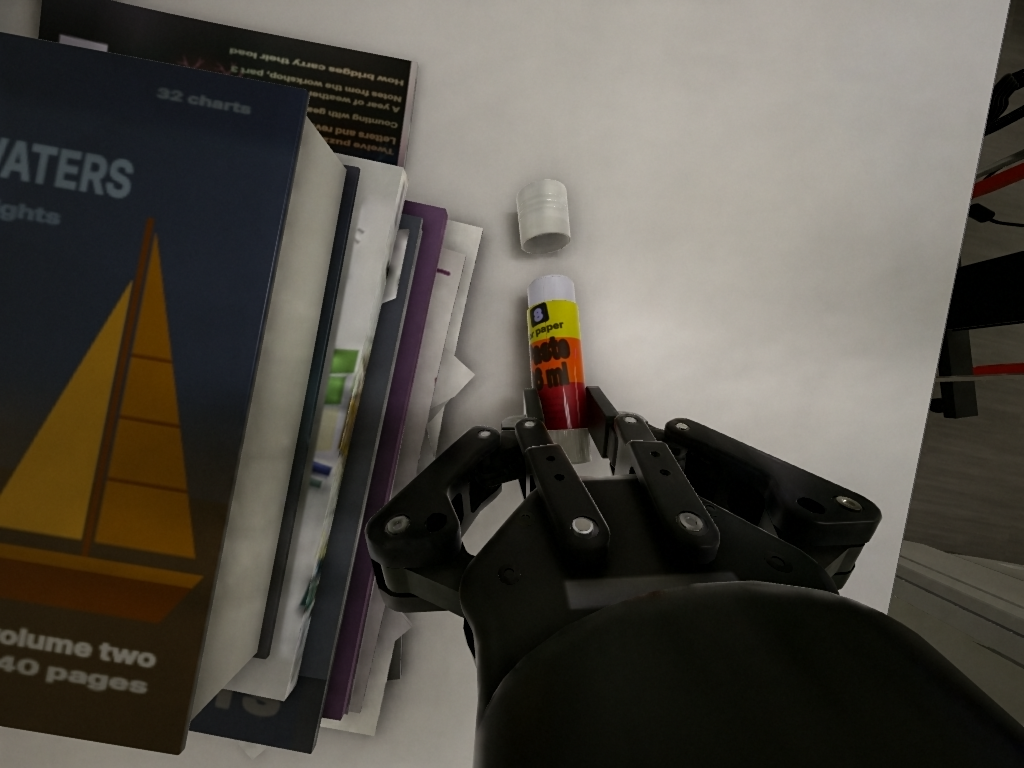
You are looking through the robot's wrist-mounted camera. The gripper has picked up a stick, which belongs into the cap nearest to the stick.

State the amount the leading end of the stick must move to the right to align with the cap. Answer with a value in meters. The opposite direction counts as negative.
-0.0004

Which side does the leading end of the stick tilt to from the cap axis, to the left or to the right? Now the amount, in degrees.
Right, 1°

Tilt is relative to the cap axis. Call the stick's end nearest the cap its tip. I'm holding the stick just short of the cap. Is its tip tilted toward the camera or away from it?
Away from the camera.

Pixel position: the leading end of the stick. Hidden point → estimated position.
(550, 283)

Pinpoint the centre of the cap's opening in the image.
(545, 244)

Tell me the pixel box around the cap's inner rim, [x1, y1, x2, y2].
[522, 232, 568, 253]

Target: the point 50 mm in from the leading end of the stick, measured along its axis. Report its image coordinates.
(556, 368)

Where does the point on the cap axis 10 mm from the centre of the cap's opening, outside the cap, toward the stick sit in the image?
(547, 261)

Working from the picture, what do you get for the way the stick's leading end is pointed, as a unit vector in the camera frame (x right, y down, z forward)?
[-0.06, -0.99, 0.13]

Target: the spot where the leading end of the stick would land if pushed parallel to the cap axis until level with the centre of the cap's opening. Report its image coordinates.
(546, 242)
